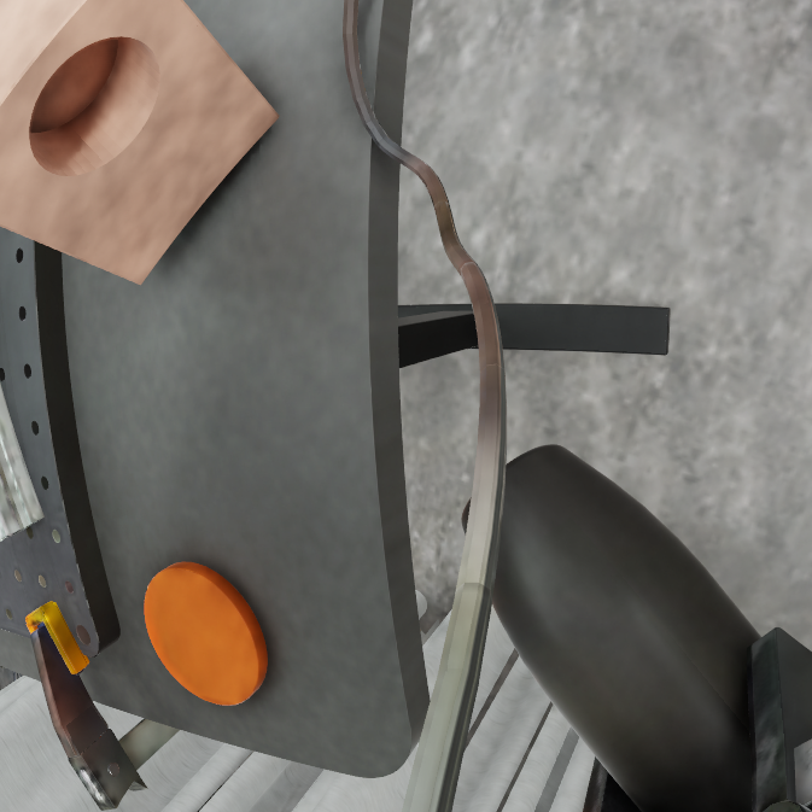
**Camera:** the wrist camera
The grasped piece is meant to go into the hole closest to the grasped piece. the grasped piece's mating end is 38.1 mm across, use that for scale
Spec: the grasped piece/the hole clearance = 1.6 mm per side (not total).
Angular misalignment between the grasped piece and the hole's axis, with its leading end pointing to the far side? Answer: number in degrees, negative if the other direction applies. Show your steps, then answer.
If it were straight, the grasped piece would be seen about 85° from end-on
It's seen about 74° from end-on
Its tail end leans 85 - 74 = 11° to the near side, so its leading end points to the far side
Final answer: 11
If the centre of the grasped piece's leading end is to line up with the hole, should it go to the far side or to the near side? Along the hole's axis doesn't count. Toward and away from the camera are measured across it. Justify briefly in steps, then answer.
Leading end at (509, 481), hole at (96, 108)
Gap along the axis ≈ 153.0 mm
Pushed straight in, it lands at (102, 104)
Its miss has a component of 2.2 px to the far side
Scale that way ≈ 2.51 px/mm
Offset = 2.2 / 2.51 = 0.9 mm
Final answer: near side
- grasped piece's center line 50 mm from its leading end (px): (666, 684)
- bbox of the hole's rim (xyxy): [29, 36, 159, 176]
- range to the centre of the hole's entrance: 21.6 cm
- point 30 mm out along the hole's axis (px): (146, 158)
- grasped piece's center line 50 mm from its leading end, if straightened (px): (698, 642)
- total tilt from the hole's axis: 17°
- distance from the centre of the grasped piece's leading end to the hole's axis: 2.0 mm
